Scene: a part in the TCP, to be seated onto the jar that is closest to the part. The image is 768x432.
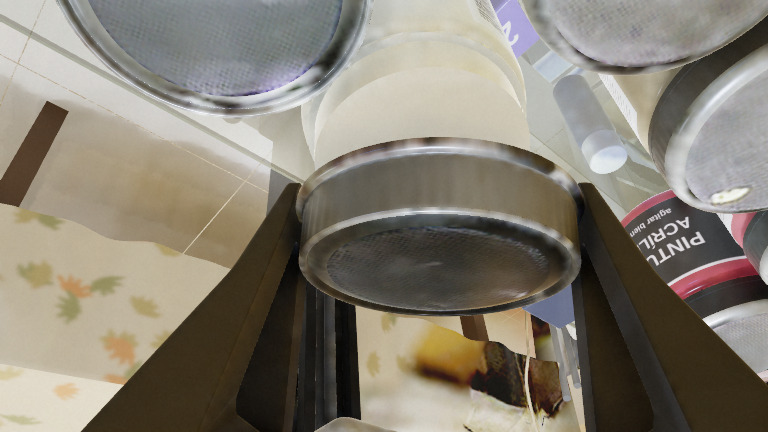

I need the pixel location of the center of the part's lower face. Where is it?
(436, 218)
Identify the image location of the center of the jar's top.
(422, 162)
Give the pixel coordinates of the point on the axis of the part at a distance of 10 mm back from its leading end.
(436, 254)
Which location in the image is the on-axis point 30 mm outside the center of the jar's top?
(437, 241)
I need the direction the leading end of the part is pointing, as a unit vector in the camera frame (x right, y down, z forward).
[0.04, -0.89, 0.46]
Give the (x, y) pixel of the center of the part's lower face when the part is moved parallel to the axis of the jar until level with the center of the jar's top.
(424, 159)
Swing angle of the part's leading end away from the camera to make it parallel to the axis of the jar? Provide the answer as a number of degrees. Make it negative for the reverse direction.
+15
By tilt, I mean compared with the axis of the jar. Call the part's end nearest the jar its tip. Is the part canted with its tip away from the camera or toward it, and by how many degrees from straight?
Tip toward the camera, 15°
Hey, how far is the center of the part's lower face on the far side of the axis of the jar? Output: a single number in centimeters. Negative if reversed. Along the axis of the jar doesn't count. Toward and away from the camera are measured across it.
-0.08
